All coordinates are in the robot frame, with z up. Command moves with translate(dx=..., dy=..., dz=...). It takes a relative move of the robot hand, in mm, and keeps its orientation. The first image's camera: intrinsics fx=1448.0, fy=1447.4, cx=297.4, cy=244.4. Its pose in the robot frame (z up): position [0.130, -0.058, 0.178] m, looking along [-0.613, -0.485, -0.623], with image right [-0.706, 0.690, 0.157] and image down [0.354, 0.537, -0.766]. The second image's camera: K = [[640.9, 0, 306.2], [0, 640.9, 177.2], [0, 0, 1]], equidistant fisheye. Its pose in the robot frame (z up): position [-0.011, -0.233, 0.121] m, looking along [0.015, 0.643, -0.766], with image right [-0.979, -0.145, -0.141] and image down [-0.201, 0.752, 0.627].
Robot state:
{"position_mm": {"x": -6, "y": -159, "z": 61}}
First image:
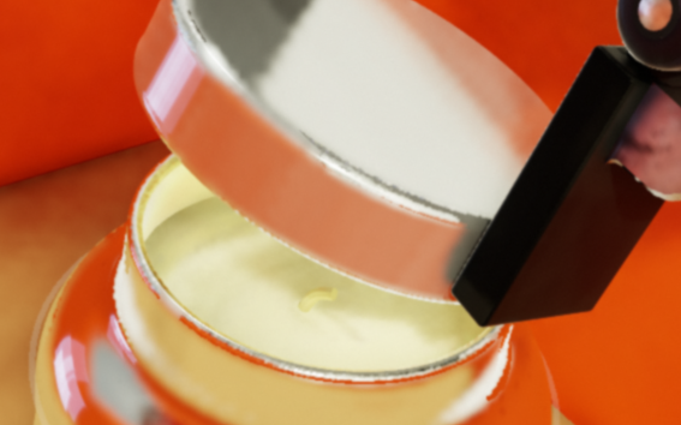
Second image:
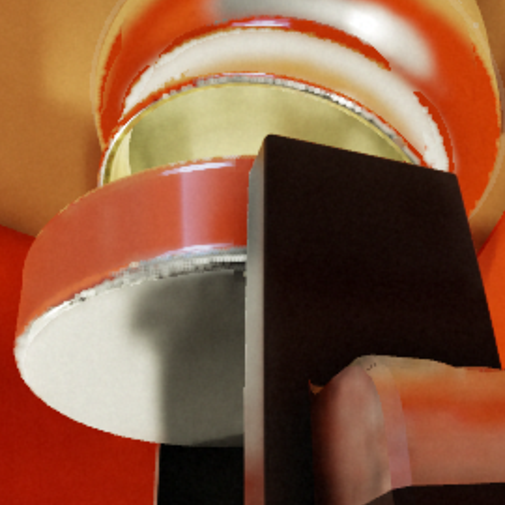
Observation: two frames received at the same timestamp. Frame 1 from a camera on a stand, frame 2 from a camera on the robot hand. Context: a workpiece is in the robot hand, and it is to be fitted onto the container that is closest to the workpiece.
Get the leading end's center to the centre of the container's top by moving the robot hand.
translate(dx=0, dy=1, dz=-15)
